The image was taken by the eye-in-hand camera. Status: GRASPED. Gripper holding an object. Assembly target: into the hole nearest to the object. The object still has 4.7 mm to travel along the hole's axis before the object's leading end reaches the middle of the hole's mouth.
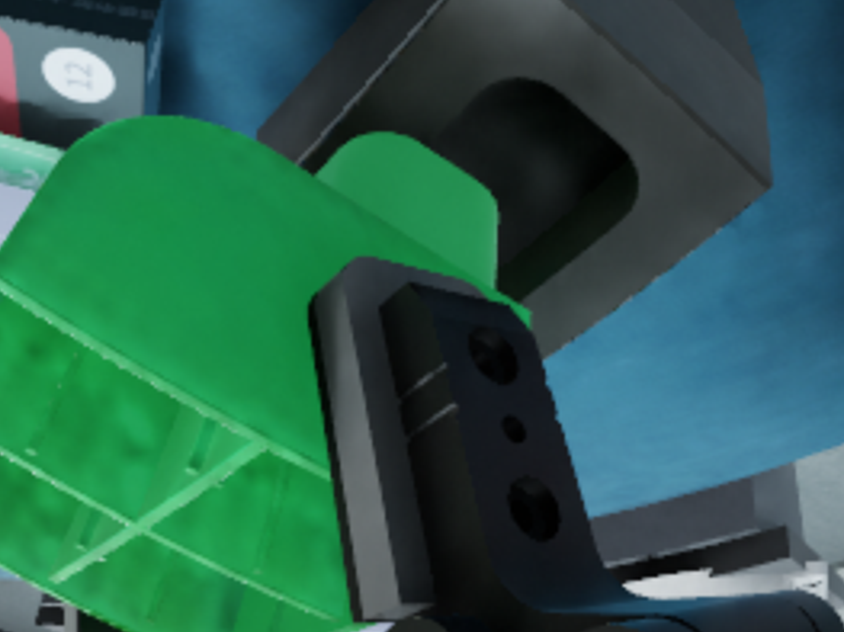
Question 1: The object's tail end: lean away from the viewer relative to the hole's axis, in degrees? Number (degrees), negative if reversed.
+1
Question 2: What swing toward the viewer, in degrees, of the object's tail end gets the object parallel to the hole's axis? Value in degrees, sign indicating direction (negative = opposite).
+1
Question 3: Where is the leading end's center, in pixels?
(336,269)
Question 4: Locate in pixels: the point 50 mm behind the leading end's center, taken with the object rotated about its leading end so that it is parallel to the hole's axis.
(184,486)
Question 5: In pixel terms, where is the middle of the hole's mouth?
(461,238)
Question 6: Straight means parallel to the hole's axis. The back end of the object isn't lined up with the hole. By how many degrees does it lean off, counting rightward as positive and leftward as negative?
+14°
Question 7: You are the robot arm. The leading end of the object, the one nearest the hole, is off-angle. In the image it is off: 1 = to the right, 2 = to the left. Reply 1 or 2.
2
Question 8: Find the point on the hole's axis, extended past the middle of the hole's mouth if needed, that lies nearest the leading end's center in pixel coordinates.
(453,255)
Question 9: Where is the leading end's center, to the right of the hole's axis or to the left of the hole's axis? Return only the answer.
left
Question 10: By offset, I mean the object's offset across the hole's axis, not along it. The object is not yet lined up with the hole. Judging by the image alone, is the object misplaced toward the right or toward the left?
Toward the left
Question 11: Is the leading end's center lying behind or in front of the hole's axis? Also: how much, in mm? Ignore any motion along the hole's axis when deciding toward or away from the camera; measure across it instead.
behind, 14 mm
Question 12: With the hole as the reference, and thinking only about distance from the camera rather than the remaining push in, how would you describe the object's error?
Further from the camera than the target
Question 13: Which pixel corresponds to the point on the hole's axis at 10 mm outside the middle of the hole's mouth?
(444,275)
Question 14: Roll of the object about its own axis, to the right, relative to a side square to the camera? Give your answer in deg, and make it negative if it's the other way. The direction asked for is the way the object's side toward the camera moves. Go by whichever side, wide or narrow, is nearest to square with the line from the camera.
+25
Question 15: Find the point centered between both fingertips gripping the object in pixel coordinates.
(244,422)
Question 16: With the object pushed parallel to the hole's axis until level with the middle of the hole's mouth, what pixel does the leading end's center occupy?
(347,253)
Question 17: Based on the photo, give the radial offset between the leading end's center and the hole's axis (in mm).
21 mm
